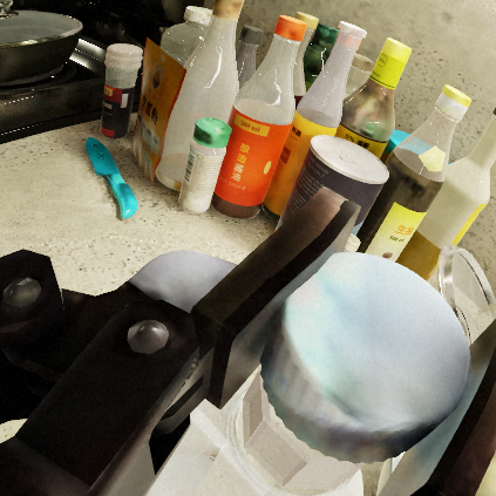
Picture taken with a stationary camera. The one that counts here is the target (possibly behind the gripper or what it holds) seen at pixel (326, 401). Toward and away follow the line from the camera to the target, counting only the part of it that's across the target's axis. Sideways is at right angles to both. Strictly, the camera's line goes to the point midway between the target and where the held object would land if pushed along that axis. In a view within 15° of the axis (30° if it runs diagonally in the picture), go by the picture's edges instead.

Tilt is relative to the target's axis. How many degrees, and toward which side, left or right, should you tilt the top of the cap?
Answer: 1.9 degrees, right

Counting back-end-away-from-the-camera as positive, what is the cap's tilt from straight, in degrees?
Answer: -8.7 degrees

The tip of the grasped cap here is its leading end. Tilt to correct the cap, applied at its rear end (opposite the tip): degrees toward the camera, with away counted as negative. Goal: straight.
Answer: -8.7°

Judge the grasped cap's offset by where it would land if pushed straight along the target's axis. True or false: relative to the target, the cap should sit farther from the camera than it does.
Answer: False
